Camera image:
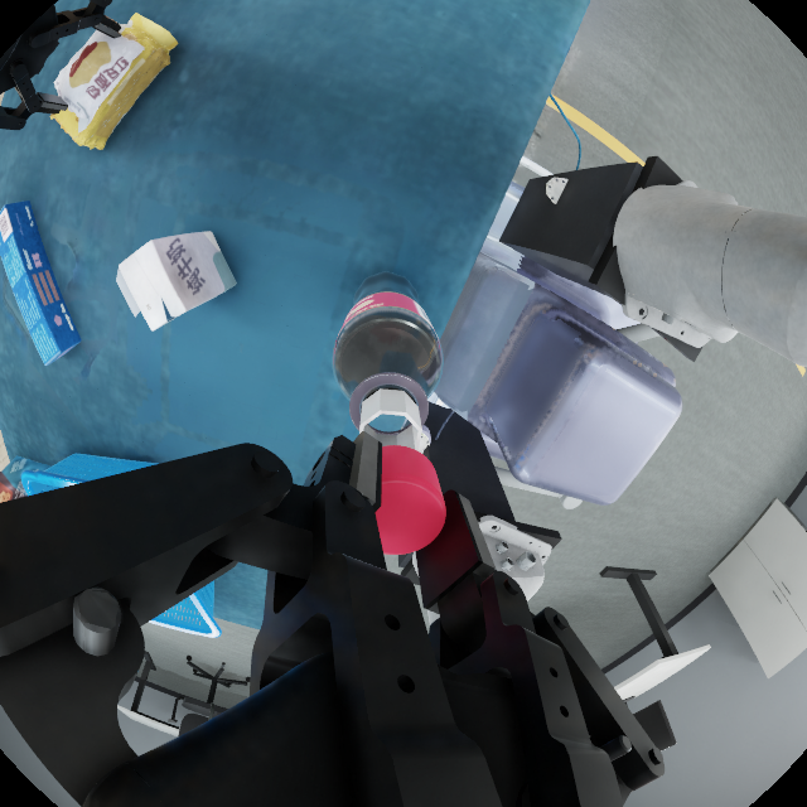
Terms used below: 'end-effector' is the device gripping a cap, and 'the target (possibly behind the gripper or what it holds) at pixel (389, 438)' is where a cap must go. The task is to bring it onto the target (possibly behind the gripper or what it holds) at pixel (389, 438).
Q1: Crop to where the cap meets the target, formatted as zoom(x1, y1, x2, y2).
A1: zoom(310, 390, 500, 580)
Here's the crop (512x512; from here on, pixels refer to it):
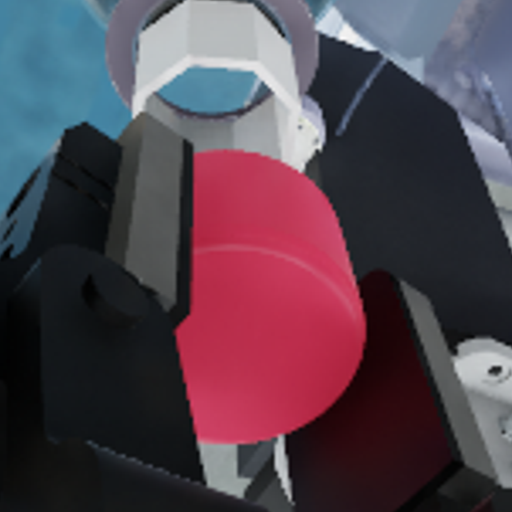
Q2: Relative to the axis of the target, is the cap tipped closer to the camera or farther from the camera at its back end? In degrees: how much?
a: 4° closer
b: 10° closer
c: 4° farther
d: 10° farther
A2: b
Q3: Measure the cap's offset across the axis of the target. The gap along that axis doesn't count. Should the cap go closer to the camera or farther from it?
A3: Closer
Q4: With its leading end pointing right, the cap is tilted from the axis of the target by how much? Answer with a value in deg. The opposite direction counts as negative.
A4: -1
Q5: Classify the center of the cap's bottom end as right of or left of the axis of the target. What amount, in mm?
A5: right, 0.7 mm
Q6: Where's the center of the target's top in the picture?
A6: [214, 130]
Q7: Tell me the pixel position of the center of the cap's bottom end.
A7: [224, 256]
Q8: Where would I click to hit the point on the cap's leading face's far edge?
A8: [228, 350]
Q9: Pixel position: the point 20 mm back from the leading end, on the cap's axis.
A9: [231, 350]
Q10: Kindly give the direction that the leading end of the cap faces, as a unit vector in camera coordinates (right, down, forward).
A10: [-0.06, -0.32, 0.95]
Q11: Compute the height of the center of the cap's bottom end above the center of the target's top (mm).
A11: 19.9 mm
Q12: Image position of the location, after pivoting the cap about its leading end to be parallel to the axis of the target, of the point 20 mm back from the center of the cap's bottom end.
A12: [229, 372]
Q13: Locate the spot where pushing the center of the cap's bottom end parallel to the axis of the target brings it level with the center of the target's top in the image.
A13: [220, 164]
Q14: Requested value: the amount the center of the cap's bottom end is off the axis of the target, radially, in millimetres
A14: 6.1 mm
